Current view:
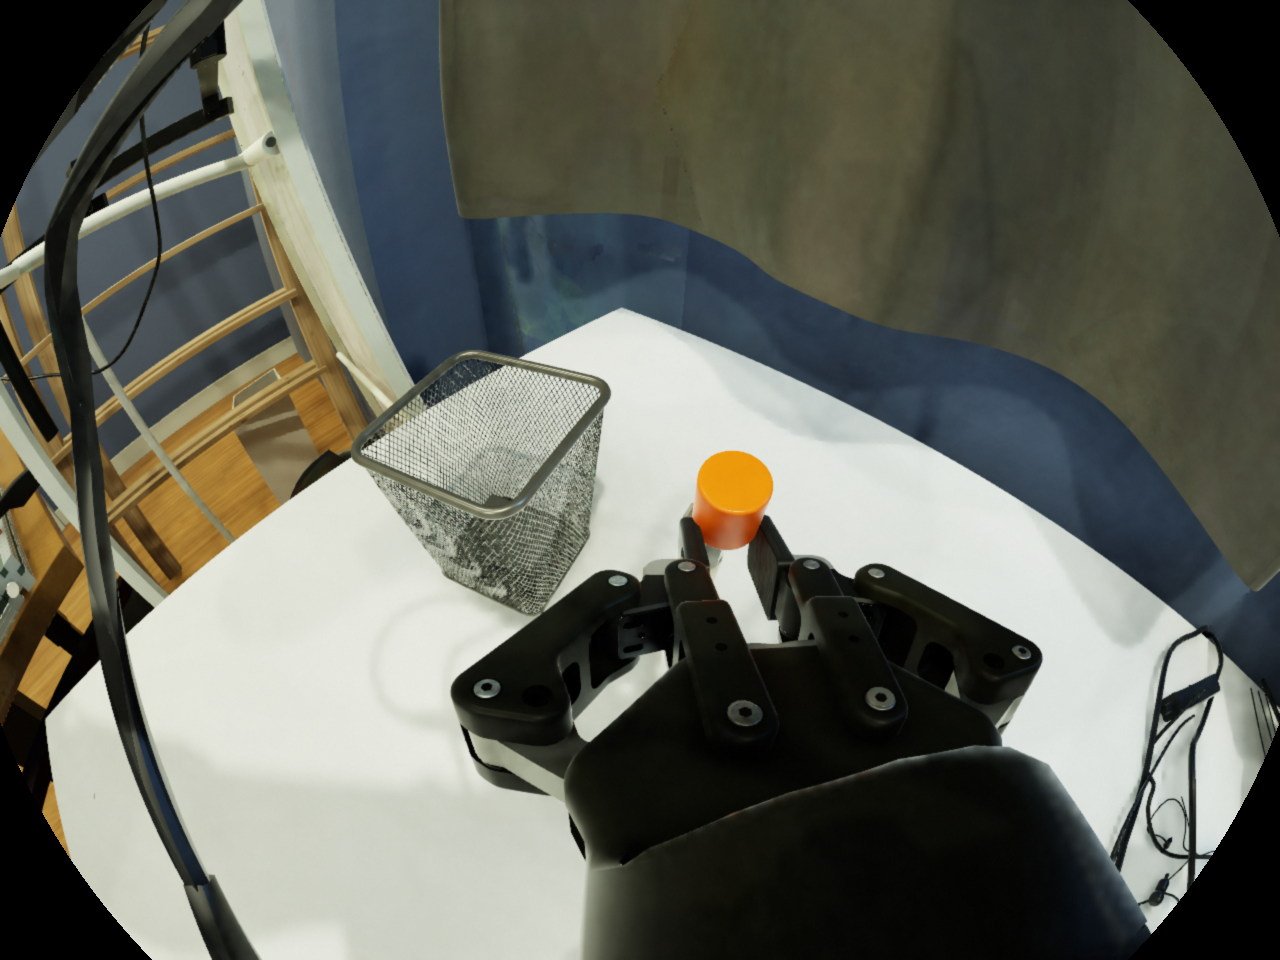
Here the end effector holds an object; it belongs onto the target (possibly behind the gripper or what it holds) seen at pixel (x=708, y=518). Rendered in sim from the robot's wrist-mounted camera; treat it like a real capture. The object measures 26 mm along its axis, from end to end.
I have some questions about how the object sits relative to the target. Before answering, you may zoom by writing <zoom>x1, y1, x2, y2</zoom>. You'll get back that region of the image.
<zoom>650, 420, 860, 630</zoom>
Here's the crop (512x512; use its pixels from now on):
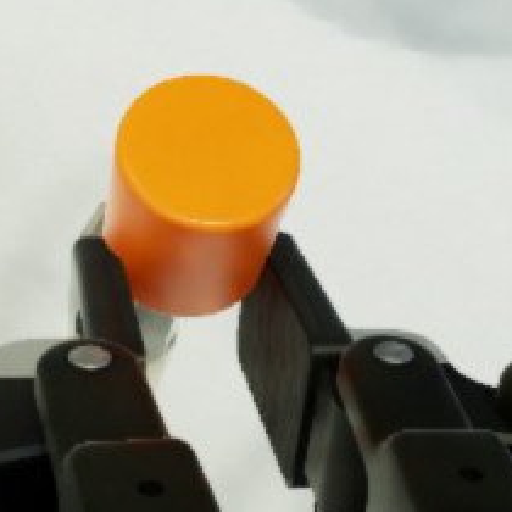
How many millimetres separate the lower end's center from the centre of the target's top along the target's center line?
8.4 mm
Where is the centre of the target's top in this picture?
(142, 239)
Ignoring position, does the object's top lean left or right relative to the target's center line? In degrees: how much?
0°
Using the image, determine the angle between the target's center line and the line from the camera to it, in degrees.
40°
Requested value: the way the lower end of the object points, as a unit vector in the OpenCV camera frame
[0.02, 0.55, 0.83]
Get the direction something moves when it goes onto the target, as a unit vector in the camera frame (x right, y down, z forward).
[-0.03, 0.69, 0.72]
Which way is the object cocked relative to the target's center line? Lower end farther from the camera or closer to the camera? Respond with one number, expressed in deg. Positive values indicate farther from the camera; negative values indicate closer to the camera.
11
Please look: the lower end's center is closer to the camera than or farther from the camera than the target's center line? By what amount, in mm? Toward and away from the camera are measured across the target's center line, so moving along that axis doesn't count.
closer, 6.3 mm
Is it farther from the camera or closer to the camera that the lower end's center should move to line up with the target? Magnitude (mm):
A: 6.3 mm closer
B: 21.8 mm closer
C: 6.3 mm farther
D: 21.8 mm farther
C
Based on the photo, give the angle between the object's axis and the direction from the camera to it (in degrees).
30°
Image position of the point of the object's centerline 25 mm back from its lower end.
(208, 152)
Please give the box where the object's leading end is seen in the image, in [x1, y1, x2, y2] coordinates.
[101, 176, 264, 320]
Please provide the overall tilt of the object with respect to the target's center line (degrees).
11°
